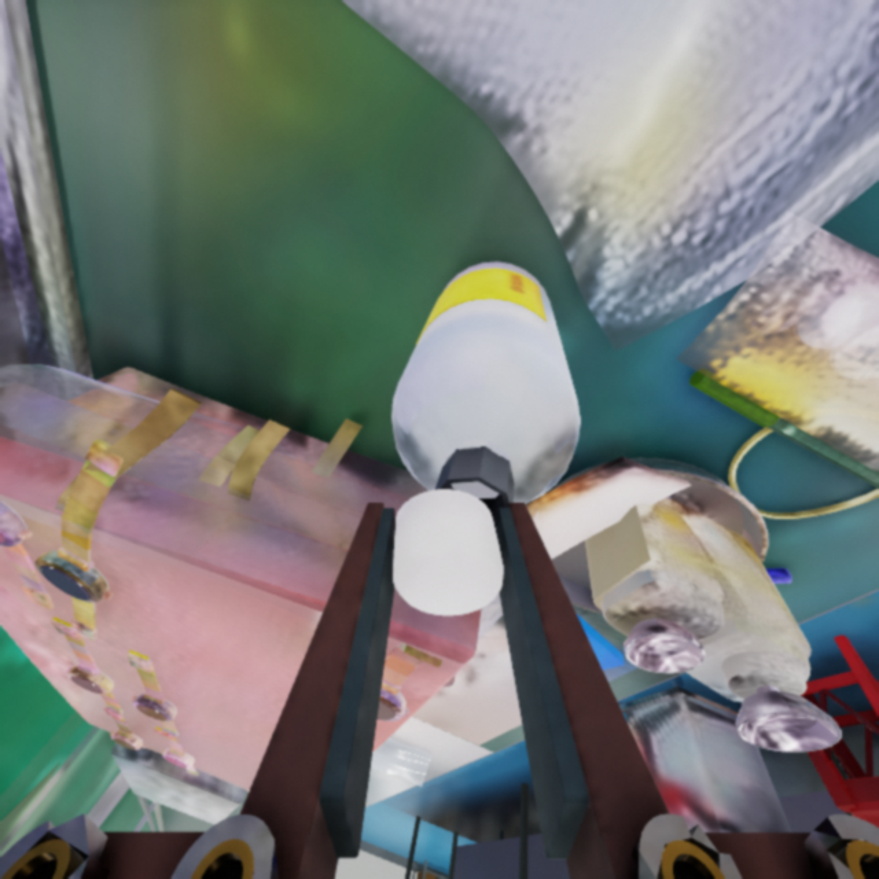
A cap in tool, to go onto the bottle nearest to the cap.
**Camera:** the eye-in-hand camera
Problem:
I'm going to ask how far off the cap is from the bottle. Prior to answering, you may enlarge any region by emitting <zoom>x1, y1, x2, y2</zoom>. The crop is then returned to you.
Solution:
<zoom>310, 390, 550, 630</zoom>
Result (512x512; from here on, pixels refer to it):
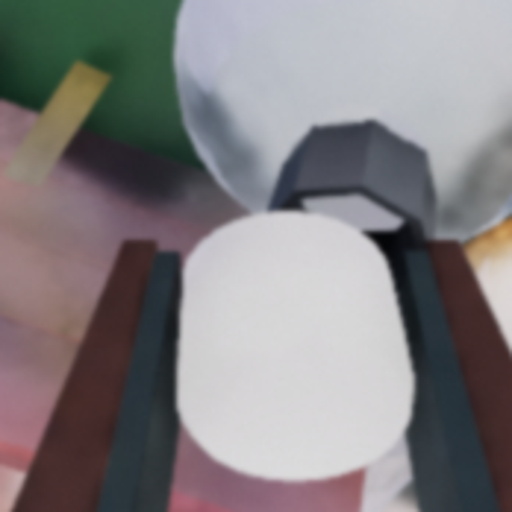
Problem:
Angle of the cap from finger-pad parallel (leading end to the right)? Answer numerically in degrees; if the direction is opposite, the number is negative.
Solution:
-1
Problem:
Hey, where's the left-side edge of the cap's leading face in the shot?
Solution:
[180, 281]
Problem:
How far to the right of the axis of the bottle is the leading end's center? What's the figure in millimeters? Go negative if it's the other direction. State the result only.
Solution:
-6.5
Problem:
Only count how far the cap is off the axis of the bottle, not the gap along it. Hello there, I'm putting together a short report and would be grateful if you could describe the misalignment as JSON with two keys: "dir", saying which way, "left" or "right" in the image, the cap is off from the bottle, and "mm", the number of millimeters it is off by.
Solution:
{"dir": "left", "mm": 6.5}
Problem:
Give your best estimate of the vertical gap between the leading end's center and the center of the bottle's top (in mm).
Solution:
5.7 mm
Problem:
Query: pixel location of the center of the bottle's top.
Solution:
[344, 251]
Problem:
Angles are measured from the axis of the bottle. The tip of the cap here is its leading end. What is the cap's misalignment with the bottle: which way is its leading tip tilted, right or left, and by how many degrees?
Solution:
Left, 12 degrees
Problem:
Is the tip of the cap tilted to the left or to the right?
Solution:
The tip is tilted to the left.
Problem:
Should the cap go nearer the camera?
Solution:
Yes
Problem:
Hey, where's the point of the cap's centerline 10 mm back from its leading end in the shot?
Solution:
[287, 351]
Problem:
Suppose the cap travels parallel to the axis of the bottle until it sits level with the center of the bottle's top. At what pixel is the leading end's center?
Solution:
[294, 259]
